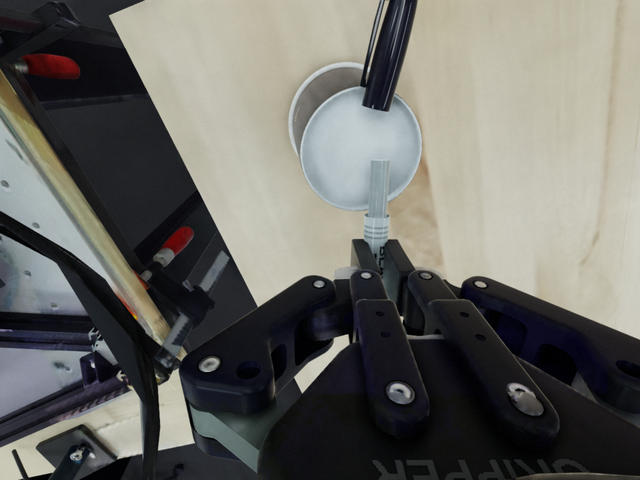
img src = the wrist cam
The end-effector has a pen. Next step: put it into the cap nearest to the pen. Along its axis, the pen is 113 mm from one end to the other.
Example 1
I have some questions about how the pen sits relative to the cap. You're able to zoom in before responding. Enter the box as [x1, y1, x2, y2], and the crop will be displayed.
[310, 70, 490, 250]
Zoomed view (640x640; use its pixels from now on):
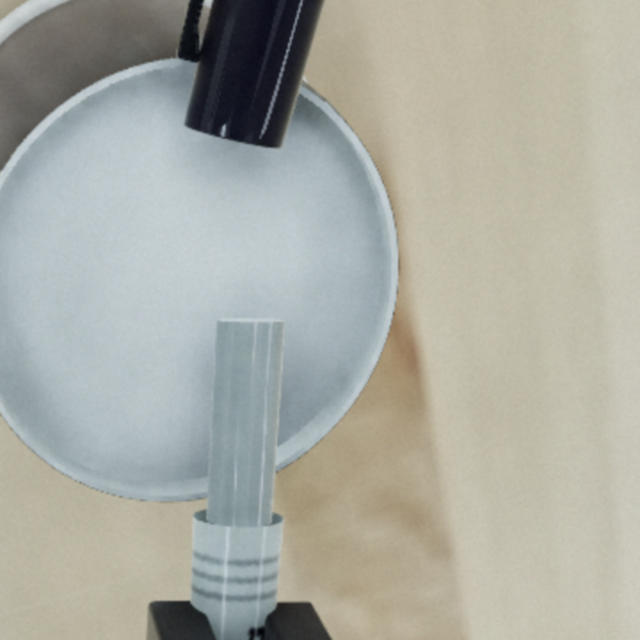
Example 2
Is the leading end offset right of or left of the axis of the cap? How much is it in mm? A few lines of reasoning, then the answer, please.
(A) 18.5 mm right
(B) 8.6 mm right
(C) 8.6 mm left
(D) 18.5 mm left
Leading end at x=250, y=320, cap at x=232, y=137
Gap along the axis ≈ 20.8 mm
Pushed straight in, it lands at x=298, y=154
Its miss has a component of 69.0 px right
Scale that way ≈ 8.06 px/mm
Offset = 69.0 / 8.06 = 8.6 mm
Answer: B
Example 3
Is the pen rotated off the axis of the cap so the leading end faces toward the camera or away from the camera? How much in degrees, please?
away, 8 deg
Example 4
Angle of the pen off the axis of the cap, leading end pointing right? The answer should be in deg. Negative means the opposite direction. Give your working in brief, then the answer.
Leading end at x=250, y=320
30 mm back along its center line: x=237, y=541
If it were straight, that would be at x=190, y=525
The difference has a component of 48.6 px right
At about 7.12 px/mm, that's 48.6 / 7.12 = 6.8 mm
Its back end leans asin(6.8 / 30) = 13° that way, so its leading end points left
Answer: -13
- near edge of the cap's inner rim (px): x=230, y=140
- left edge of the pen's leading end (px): x=215, y=319
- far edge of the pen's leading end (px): x=250, y=318
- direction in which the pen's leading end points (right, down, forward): [0.00, -0.95, -0.30]
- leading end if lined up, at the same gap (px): x=188, y=301
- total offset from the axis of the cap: 8.8 mm
